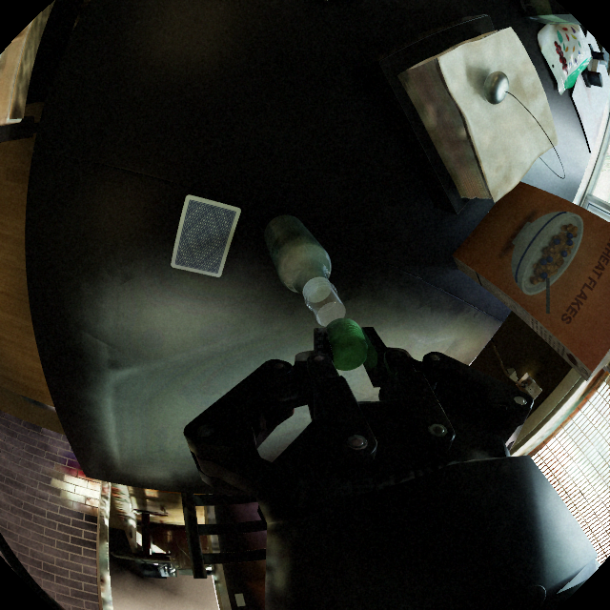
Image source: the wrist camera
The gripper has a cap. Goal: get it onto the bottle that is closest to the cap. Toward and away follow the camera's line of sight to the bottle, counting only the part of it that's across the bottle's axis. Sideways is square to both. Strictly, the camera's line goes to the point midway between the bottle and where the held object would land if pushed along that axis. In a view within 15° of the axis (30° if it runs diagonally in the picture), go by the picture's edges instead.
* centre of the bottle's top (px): [331, 314]
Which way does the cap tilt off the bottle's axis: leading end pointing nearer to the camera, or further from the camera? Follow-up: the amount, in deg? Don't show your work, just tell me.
16° further
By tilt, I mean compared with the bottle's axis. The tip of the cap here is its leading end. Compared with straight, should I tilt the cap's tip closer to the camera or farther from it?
Closer to the camera.
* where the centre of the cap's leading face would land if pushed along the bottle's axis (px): [334, 321]
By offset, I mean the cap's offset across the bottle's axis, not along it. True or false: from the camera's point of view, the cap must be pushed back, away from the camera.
False
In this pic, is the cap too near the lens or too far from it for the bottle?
Too far
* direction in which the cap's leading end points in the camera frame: [-0.04, -0.40, 0.92]
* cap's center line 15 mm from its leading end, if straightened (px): [350, 350]
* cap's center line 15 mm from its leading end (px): [345, 347]
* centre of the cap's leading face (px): [342, 335]
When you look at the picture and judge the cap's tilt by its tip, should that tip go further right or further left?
The tip should go further left.
